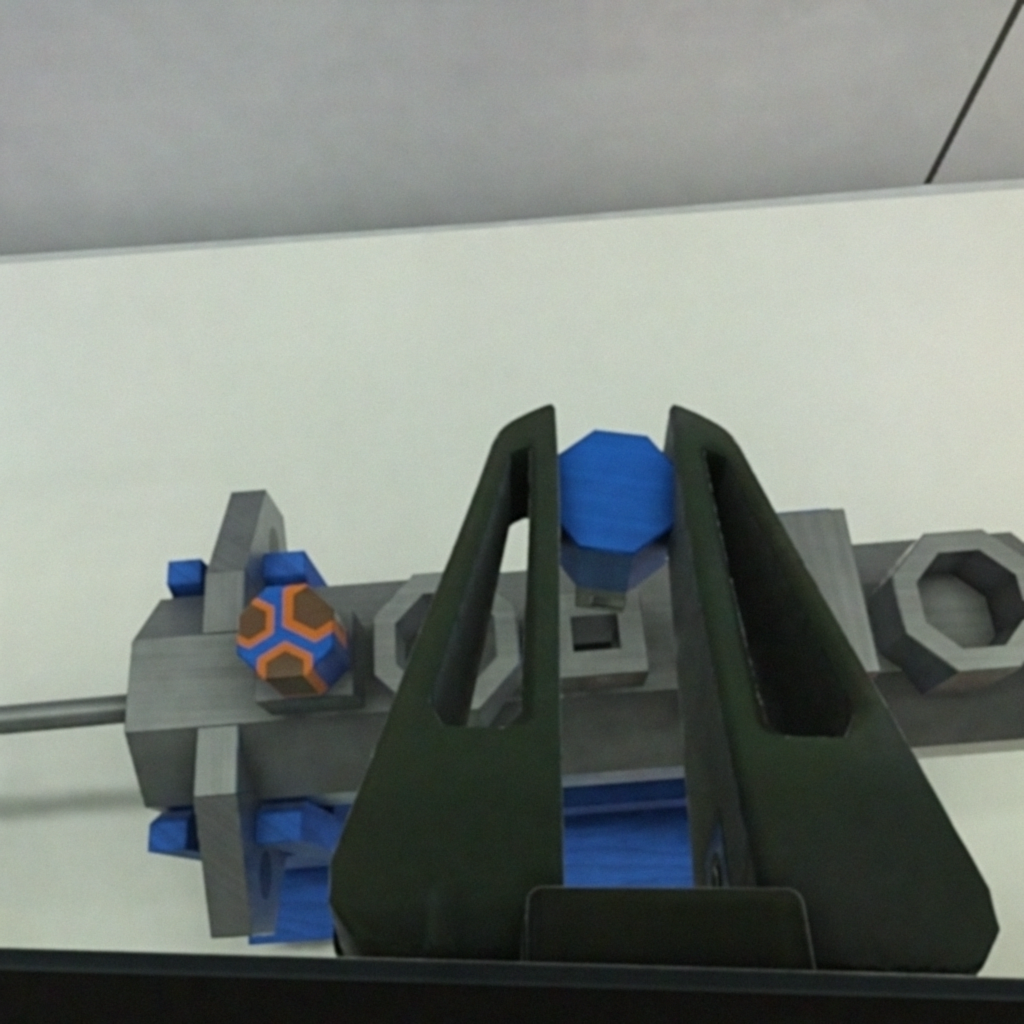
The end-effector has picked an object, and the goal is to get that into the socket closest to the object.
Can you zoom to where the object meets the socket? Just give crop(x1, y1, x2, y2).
crop(520, 490, 700, 670)
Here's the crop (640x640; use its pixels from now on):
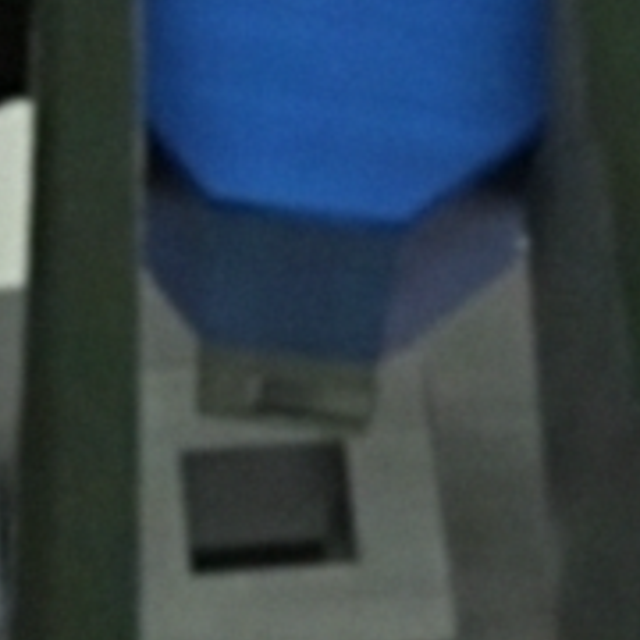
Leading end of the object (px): (290, 366)
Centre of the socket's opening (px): (268, 506)
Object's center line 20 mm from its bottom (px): (307, 217)
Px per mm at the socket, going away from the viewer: 19.0
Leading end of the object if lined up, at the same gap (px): (288, 381)
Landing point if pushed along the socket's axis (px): (269, 492)

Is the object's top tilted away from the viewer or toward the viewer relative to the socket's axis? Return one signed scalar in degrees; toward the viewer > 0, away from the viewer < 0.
1

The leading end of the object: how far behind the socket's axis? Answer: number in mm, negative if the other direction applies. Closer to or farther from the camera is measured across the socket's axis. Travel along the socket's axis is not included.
1

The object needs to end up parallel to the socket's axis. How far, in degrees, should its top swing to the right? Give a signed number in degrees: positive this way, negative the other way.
1

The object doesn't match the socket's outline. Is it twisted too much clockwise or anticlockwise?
clockwise

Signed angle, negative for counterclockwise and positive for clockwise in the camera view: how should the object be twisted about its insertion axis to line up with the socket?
-13°
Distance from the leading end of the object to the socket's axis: 1 mm
